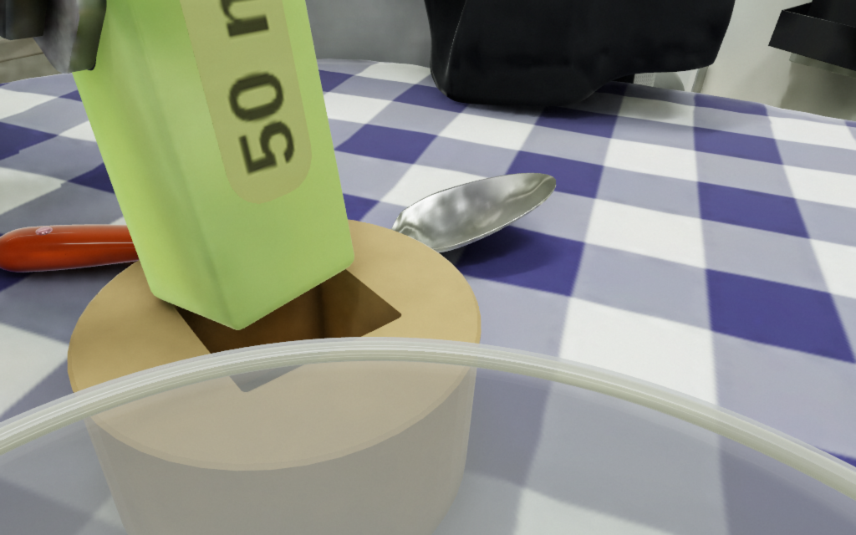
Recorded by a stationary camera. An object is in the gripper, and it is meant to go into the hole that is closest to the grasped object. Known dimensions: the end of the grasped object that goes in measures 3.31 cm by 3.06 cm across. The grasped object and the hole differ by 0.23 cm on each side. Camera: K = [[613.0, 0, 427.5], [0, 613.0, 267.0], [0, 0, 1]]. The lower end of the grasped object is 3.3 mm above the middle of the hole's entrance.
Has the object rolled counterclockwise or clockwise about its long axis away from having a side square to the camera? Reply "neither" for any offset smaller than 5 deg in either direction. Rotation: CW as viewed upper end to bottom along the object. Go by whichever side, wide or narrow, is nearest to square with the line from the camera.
counterclockwise

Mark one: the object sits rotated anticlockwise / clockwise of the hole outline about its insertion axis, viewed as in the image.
anticlockwise

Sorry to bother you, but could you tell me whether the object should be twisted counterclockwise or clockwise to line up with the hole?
Clockwise

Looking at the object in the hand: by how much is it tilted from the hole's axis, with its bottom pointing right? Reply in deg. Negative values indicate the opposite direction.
7

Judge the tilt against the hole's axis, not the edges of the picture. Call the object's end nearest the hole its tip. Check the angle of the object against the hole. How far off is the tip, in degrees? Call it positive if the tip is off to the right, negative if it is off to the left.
+7°

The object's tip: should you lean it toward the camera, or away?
away

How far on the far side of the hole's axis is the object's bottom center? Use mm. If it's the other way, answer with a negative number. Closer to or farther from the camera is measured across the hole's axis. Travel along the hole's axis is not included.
4.9
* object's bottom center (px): (258, 284)
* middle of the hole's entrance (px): (286, 307)
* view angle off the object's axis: 65 deg
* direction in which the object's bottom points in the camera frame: [0.11, 0.89, 0.44]
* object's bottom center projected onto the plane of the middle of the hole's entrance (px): (259, 297)
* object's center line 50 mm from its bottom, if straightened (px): (226, 42)
